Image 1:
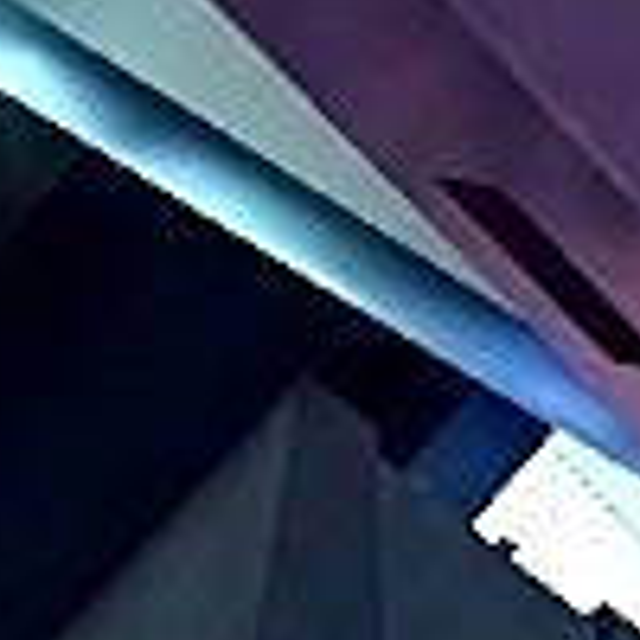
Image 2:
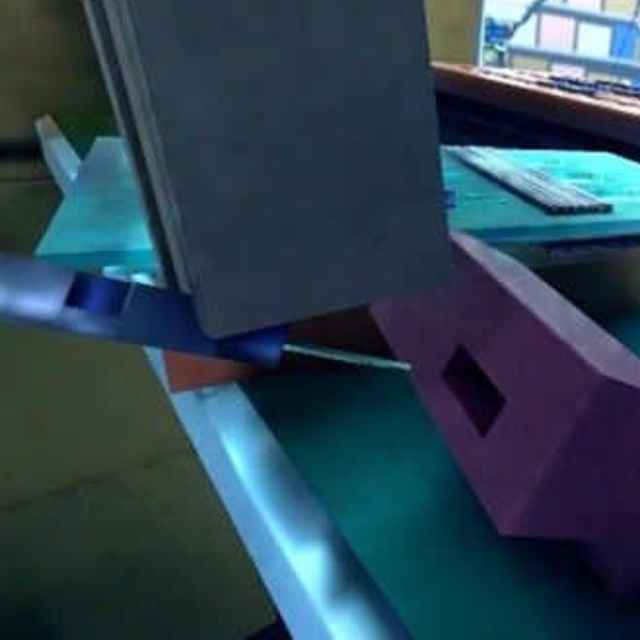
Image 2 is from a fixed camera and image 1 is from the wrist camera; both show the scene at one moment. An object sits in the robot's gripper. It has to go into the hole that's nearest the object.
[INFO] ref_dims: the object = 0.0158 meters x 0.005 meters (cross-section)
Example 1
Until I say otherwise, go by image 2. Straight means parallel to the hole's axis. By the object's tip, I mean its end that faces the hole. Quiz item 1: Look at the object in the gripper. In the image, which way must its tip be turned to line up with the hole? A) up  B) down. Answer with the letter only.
B
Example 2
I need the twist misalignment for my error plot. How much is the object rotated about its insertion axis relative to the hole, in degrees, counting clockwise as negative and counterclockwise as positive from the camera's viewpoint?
27°
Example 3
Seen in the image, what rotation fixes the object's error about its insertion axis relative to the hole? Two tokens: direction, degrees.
clockwise 27
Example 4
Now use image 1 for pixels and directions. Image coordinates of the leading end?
(425, 480)
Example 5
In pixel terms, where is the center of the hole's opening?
(557, 277)
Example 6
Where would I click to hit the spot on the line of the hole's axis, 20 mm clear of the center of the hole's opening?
(350, 588)
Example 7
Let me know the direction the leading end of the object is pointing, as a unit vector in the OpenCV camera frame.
[0.57, -0.81, 0.13]
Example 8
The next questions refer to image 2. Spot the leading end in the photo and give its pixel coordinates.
(386, 364)
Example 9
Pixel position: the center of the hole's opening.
(471, 387)
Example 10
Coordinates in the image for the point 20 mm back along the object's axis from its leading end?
(197, 327)
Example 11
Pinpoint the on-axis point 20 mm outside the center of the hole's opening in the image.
(331, 347)
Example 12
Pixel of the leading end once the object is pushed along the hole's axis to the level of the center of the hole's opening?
(471, 388)
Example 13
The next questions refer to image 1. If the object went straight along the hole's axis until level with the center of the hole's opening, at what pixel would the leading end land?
(559, 280)
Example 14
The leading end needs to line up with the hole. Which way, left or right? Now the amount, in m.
0.0002 m left
